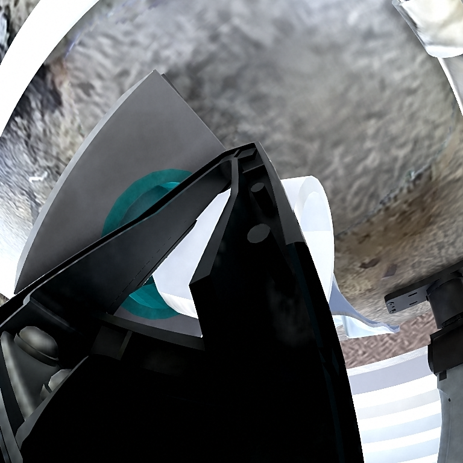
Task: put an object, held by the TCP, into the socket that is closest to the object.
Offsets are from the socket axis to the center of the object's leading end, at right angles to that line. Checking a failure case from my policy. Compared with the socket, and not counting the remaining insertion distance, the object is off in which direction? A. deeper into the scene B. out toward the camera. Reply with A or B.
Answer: A

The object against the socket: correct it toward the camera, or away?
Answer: toward the camera

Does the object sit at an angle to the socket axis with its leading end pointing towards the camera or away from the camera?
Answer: towards

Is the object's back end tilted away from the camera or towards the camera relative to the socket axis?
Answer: away

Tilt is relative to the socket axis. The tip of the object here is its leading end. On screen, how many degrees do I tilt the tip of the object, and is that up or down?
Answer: 12°, up

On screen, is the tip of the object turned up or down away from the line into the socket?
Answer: down
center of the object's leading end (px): (201, 255)
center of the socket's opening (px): (174, 248)
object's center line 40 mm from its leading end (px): (312, 259)
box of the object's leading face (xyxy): [150, 194, 236, 315]
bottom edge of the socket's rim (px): (153, 308)
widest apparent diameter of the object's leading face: 121 px
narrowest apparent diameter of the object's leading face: 85 px
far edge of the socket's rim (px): (216, 263)
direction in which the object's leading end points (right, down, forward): [-0.81, 0.03, 0.59]
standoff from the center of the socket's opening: 0.52 cm
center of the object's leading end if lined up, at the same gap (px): (183, 251)
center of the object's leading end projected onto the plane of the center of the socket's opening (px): (192, 252)
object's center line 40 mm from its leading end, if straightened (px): (304, 290)
